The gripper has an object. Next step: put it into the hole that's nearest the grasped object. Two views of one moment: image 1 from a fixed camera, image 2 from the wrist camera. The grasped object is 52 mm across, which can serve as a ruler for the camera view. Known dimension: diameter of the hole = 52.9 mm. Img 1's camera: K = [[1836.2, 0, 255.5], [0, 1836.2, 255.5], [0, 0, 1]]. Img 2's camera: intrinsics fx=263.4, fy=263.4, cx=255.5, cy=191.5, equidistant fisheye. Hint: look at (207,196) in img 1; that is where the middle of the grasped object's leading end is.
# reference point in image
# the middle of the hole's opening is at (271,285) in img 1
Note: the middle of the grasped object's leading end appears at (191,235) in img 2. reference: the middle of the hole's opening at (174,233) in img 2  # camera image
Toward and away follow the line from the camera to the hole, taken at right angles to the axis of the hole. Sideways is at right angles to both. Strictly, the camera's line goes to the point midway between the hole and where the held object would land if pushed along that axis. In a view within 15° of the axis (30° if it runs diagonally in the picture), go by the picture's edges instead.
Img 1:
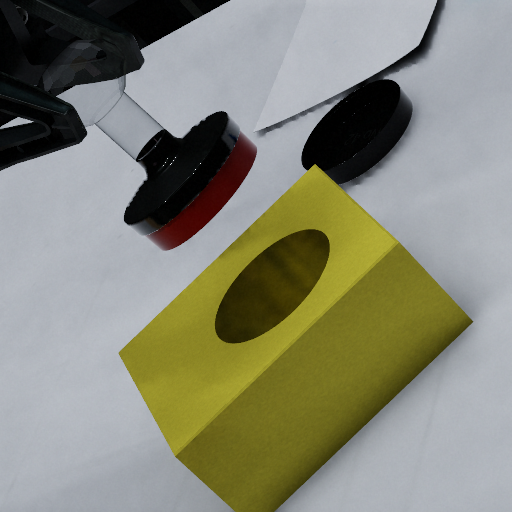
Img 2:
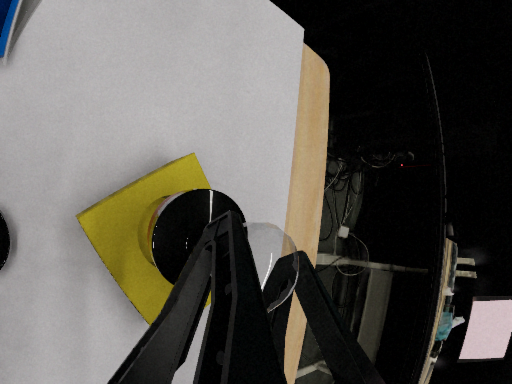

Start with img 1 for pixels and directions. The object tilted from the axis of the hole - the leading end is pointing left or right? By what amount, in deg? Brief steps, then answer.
Leading end at (207,196)
50 mm back along its center line: (102,101)
If it were straight, that would be at (111,99)
The difference has a component of 8.2 px left
At about 2.95 px/mm, that's 8.2 / 2.95 = 2.8 mm
Its back end leans asin(2.8 / 50) = 3° that way, so its leading end points right
So: 3 degrees right

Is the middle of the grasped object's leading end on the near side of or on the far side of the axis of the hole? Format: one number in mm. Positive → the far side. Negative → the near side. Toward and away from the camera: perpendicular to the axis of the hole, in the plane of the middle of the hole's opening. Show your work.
Img 1: leading end at (207,196), hole at (271,285)
Img 2: leading end at (191,235), hole at (174,233)
Let g be the gap along the axis, d the offset away from img 1's camera, and s the offset to the right in img 1
s ≈ 5.9 mm
In img 1 it looks 37.6 mm out along the axis: 0.9 g + 0.44 d = 37.6
In img 2 it looks 9.3 mm out along the axis: 0.41 g - 0.64 d - 0.65 s = 9.3
Solving: g = 39.5 mm, d = 4.8 mm
So: +4.8

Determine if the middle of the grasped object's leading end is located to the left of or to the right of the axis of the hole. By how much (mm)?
5.9 mm right

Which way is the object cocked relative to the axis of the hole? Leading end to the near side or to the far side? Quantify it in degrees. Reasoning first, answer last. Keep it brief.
If it were straight, the object would be seen about 67° from end-on
It's seen about 75° from end-on
Its back end leans 75 - 67 = 8° to the far side, so its leading end points to the near side
So: 8 degrees to the near side
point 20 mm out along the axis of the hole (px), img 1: (235,249)
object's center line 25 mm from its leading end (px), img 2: (212,246)
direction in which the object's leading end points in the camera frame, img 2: [-0.58, -0.07, 0.81]
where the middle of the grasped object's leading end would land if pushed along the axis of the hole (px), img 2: (164,230)
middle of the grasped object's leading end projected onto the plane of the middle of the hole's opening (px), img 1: (279,269)

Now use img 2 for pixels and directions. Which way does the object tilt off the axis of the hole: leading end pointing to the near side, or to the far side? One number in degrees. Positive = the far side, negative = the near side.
+3

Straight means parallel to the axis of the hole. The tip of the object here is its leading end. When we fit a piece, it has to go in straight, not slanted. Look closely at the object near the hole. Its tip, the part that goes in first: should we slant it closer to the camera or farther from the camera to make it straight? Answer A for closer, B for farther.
A
